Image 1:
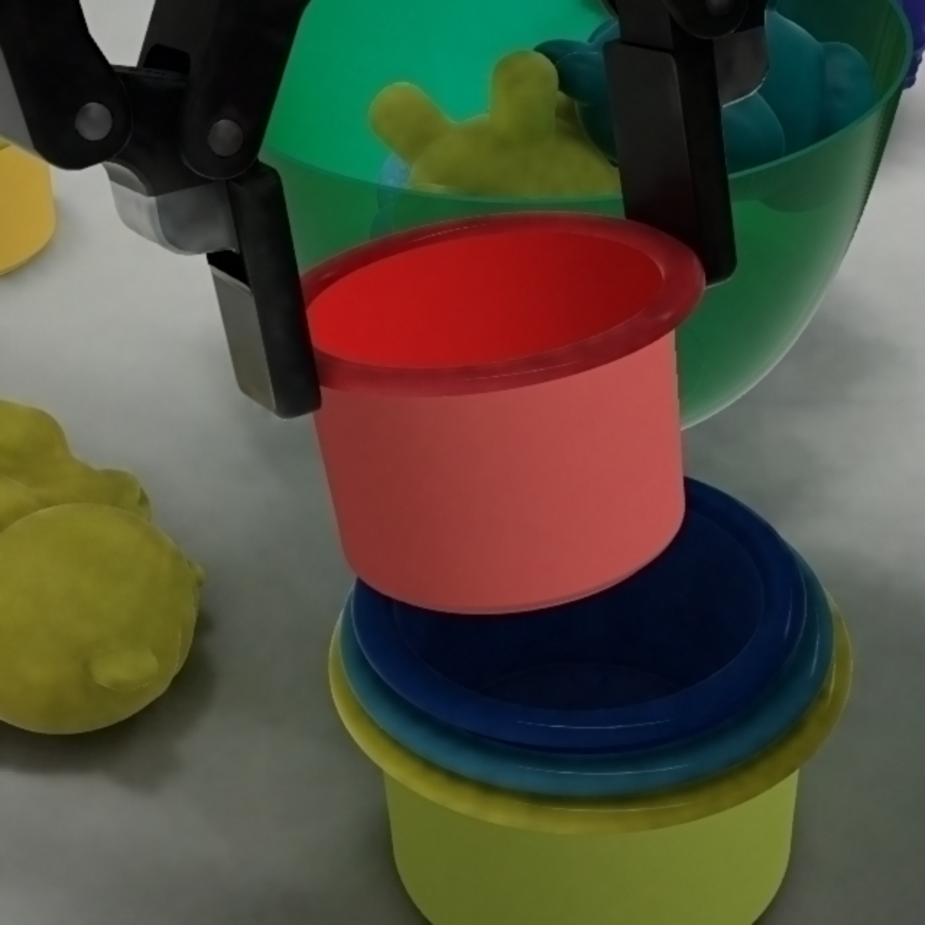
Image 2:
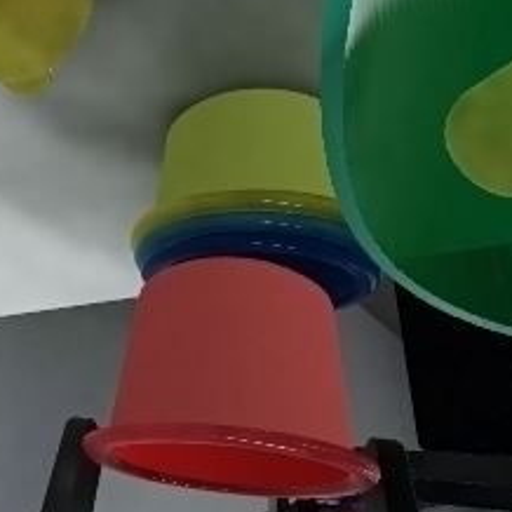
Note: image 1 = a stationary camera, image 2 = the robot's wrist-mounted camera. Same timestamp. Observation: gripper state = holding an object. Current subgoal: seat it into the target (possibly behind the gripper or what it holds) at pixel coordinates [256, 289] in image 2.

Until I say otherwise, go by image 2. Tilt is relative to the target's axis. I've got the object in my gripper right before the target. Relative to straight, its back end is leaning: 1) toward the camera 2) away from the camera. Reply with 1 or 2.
1
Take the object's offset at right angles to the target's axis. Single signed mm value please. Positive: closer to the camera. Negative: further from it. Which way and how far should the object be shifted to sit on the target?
-8.6
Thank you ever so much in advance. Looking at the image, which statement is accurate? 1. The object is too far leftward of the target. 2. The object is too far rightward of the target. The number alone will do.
1
